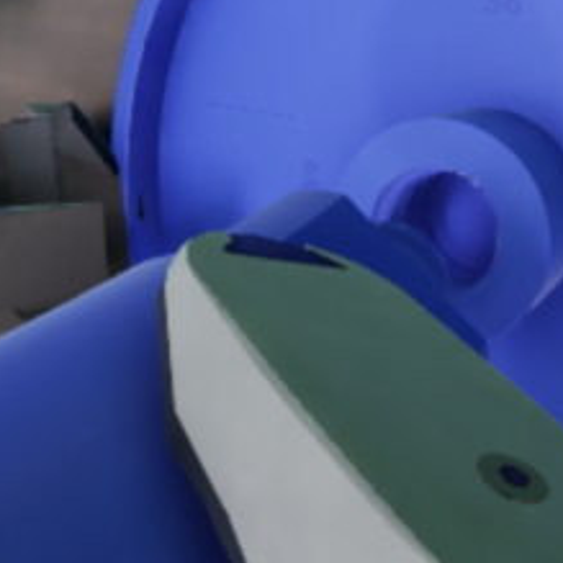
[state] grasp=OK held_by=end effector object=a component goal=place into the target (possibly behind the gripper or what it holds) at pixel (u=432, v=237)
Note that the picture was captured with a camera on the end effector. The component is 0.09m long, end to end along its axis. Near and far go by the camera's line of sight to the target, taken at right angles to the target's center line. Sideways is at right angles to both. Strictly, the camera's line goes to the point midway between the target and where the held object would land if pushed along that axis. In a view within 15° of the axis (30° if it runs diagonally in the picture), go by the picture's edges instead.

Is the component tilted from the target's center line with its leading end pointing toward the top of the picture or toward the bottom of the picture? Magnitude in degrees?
up, 10 deg
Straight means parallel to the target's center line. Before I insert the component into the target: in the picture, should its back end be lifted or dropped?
Lifted
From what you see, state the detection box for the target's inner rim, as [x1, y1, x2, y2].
[370, 166, 500, 304]
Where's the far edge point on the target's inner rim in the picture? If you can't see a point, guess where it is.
x=378, y=265
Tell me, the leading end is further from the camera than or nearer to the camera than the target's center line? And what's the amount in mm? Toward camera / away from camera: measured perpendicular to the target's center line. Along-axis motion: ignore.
nearer, 1 mm
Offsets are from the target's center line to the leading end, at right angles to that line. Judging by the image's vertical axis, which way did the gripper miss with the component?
Down
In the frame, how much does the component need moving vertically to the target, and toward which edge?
2 mm, toward the top edge
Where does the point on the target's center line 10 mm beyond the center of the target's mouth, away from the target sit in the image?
x=407, y=249
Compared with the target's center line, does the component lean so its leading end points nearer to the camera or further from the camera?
further
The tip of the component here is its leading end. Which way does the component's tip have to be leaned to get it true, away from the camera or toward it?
Toward
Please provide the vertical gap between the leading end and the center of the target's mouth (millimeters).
18 mm
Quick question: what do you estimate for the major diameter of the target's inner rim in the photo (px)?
140 px
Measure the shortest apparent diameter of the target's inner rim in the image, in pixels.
125 px
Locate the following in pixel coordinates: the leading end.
x=395, y=269
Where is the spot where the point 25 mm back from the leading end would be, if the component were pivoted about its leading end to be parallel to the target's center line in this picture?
x=308, y=313
